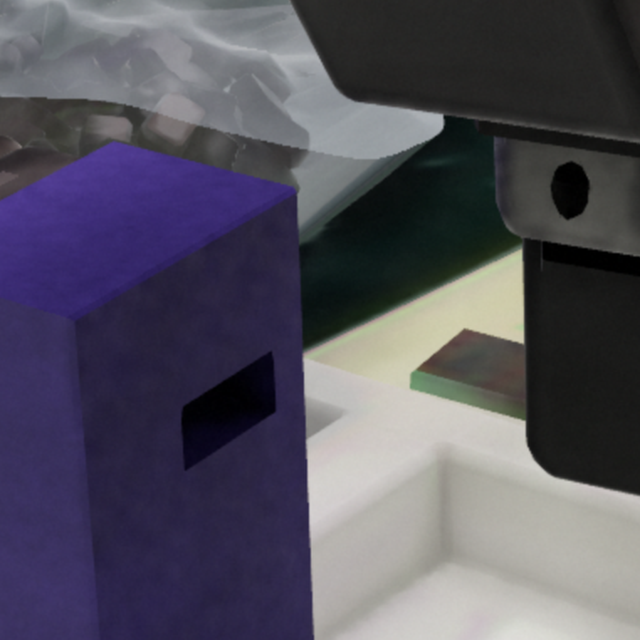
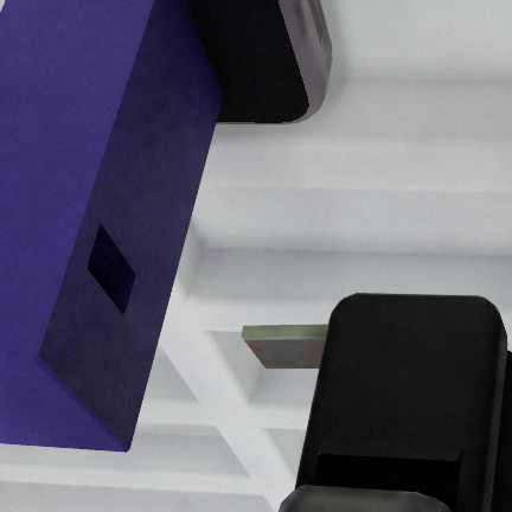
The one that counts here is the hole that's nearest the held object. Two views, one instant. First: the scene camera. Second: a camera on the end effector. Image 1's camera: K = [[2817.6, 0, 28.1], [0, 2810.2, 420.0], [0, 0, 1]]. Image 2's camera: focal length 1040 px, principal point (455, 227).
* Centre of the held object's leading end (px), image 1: (436, 357)
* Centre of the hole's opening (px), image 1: (229, 409)
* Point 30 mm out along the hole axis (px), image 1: (481, 490)
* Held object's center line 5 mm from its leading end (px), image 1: (484, 370)
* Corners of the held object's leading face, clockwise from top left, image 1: (410, 370), (462, 326), (462, 344), (410, 388)
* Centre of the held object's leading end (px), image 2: (253, 348)
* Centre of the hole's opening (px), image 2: (112, 271)
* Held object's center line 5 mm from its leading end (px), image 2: (289, 347)
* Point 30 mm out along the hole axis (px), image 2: (314, 281)
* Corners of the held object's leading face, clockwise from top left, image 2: (243, 325), (266, 356), (264, 369), (240, 339)
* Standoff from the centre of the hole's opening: 24 mm
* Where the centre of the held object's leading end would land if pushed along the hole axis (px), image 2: (86, 338)
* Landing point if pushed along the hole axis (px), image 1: (234, 299)
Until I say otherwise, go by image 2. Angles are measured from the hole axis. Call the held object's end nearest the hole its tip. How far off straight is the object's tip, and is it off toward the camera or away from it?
4°, away from the camera
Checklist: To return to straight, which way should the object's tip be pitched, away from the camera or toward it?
The tip should be pitched 4° toward the camera.
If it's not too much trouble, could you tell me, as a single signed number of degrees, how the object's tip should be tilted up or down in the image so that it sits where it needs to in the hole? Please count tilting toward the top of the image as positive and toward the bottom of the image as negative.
+4°
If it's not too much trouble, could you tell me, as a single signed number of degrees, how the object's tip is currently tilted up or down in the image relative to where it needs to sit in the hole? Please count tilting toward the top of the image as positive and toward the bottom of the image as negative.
-4°
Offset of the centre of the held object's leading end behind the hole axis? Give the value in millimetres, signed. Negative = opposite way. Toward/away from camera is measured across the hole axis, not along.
-7
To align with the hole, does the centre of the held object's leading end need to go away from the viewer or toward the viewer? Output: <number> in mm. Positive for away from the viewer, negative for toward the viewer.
7
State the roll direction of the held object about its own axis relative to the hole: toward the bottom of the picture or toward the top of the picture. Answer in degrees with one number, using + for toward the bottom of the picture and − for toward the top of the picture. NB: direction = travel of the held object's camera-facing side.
1
